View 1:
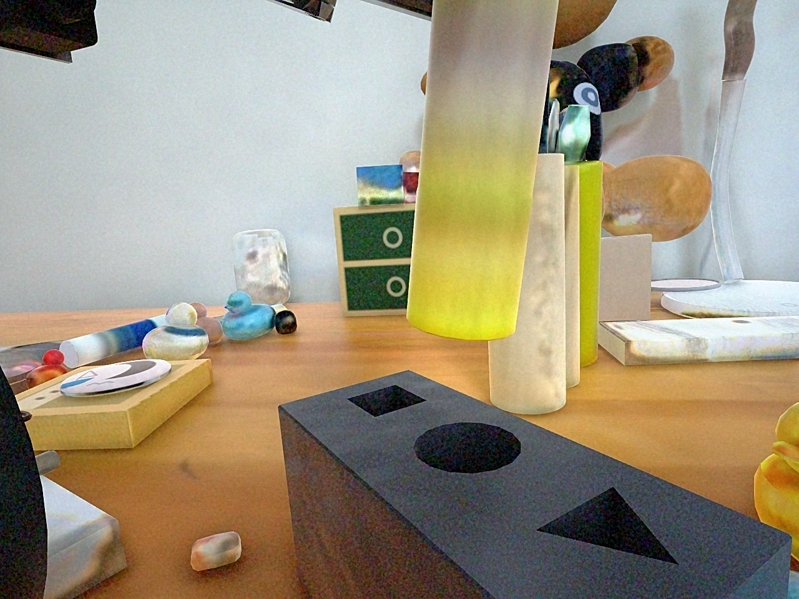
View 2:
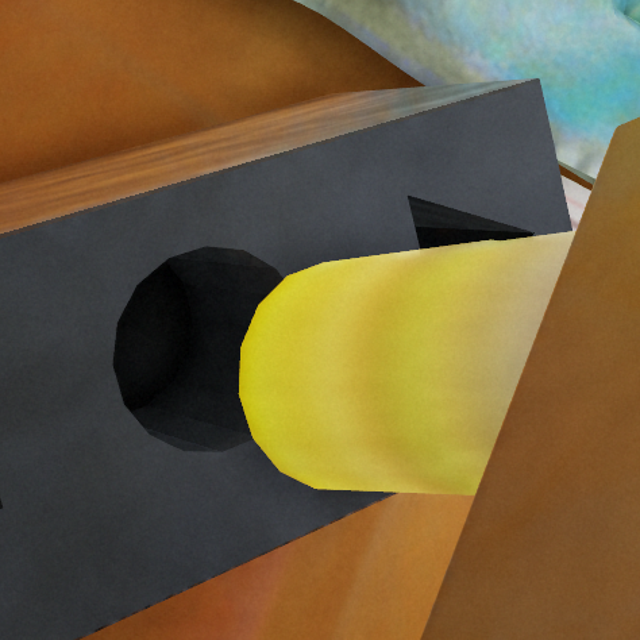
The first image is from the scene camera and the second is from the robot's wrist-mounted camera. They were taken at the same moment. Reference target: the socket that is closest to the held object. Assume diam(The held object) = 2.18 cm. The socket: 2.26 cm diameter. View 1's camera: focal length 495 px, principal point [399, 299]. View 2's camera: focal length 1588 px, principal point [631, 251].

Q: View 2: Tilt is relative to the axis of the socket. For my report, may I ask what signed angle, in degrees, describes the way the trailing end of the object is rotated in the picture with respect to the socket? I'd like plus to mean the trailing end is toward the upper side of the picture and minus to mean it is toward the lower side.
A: +8°
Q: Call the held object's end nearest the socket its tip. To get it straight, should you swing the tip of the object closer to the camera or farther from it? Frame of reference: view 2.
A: farther
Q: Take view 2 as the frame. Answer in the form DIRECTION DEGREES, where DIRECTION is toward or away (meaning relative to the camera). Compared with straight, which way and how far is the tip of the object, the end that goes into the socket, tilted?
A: toward 4
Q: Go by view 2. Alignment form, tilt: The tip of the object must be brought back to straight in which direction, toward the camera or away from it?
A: The tip must be brought back 4° away from the camera.
